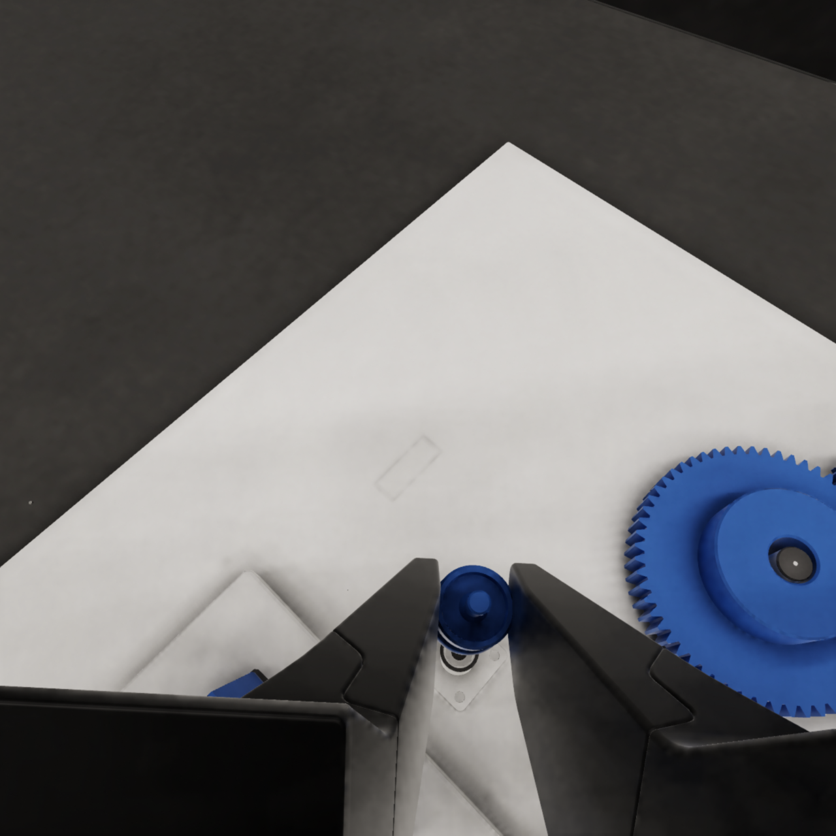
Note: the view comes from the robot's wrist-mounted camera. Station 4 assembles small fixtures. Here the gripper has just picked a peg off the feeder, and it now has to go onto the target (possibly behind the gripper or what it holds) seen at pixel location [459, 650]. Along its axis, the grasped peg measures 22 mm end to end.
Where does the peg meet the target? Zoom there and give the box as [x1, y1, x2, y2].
[400, 550, 540, 690]
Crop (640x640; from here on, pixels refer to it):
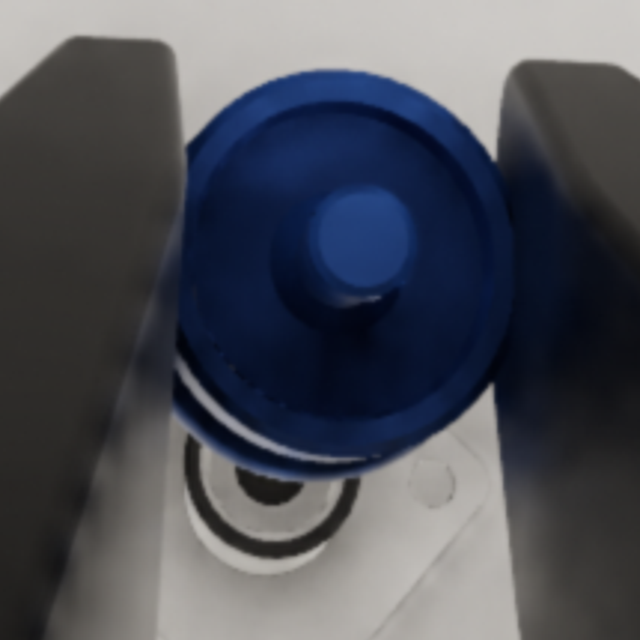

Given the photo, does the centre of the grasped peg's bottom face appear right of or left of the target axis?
Right

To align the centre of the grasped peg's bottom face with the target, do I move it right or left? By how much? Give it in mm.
0.6 mm left

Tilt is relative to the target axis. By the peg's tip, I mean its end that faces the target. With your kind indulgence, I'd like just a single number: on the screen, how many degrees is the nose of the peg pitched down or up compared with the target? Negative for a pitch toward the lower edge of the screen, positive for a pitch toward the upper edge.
+4°

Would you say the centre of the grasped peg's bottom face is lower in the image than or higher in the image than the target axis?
Higher

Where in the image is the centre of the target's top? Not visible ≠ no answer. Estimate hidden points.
[272, 462]

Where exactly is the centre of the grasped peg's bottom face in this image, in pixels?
[304, 290]

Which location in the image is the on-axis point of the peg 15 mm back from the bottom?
[342, 257]

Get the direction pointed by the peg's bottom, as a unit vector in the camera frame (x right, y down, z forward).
[-0.02, 0.37, 0.93]

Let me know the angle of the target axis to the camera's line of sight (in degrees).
5

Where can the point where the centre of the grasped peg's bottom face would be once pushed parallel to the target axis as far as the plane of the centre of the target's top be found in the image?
[282, 366]

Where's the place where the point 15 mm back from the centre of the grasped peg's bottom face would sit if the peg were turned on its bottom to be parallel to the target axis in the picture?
[321, 228]
